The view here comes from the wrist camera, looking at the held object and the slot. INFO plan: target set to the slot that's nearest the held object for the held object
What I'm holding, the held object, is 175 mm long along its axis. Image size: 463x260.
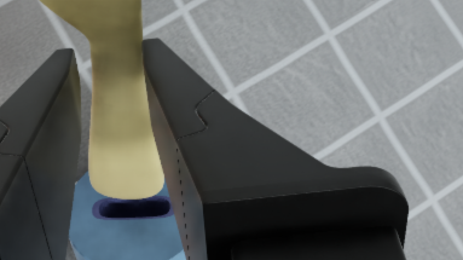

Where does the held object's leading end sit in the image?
(128, 194)

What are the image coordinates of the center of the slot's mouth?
(134, 207)

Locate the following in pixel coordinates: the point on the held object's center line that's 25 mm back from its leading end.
(125, 162)

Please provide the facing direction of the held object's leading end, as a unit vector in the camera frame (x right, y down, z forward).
[0.04, 0.53, 0.85]

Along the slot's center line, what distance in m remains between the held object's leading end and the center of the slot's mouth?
0.0138 m

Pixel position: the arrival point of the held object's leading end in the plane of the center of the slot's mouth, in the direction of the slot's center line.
(135, 219)

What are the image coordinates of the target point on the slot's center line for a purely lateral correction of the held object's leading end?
(128, 182)

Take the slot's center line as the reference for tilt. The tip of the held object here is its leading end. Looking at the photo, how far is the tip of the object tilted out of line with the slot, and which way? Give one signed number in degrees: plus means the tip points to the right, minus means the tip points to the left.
-3°

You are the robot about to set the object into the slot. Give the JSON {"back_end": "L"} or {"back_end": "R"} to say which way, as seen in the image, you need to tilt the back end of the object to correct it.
{"back_end": "L"}

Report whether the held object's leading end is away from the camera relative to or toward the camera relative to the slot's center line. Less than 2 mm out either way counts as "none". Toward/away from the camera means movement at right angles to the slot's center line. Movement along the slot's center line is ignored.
Toward

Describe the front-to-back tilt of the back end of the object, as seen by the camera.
Leaning toward the camera

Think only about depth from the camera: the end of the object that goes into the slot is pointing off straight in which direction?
Away from the camera
